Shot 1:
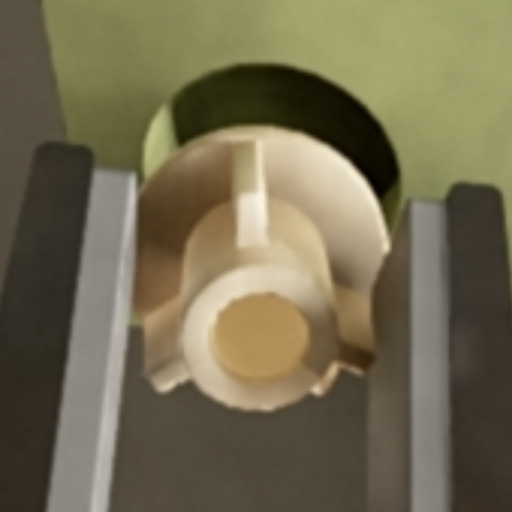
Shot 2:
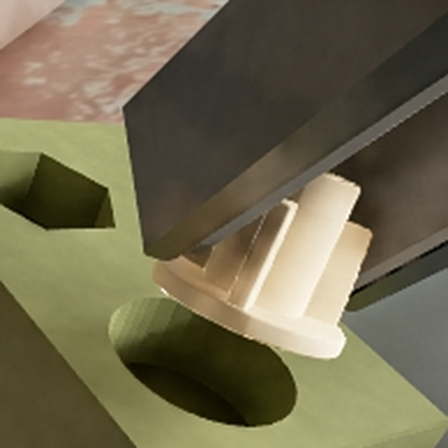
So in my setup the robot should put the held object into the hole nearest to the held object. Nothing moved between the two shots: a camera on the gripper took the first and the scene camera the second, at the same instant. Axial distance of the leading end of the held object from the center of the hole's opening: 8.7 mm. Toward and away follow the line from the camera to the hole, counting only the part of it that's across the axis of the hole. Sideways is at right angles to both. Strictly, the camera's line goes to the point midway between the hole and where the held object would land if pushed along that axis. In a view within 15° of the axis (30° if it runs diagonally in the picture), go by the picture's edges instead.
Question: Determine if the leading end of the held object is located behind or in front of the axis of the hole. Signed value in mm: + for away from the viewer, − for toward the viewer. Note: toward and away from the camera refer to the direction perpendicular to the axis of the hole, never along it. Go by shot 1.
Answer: 2
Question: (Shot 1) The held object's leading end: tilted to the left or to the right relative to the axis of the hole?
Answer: left
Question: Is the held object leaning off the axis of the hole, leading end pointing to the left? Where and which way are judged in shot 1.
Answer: yes
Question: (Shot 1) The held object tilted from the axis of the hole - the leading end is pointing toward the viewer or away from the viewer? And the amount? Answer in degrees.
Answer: away, 15.4°
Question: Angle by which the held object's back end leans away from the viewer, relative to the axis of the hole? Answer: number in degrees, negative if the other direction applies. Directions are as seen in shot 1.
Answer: -15.4
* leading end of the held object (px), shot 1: (254,251)
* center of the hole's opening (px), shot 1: (272,181)
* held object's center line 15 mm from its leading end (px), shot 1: (258,320)
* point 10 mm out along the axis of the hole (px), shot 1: (253,238)
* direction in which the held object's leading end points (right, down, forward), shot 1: [-0.10, -0.35, 0.93]
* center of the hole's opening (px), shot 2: (204,357)
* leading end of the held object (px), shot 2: (242,313)
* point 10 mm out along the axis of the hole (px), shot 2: (236,292)
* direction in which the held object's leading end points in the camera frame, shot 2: [-0.37, 0.89, 0.25]
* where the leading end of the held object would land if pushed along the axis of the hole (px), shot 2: (213,370)
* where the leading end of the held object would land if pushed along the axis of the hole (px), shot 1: (271,202)
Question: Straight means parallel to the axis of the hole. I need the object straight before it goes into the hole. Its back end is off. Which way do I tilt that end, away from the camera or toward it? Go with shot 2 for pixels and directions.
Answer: Toward the camera.
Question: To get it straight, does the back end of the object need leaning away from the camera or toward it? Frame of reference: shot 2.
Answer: Toward the camera
